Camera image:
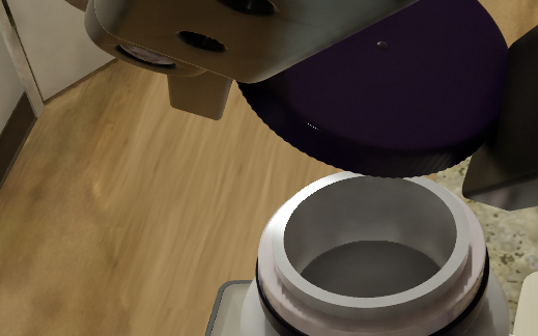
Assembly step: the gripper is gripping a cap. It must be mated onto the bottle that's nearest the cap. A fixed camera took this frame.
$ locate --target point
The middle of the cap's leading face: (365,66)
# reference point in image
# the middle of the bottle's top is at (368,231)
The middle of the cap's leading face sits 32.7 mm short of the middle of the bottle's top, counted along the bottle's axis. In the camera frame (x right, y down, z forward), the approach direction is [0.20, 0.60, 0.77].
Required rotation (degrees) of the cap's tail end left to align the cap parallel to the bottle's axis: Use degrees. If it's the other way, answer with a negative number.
21
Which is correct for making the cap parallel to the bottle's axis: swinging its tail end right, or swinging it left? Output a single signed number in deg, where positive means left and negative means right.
21
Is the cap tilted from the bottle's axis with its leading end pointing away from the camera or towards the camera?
Away
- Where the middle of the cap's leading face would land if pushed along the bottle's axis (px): (369,232)
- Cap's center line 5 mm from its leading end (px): (378,39)
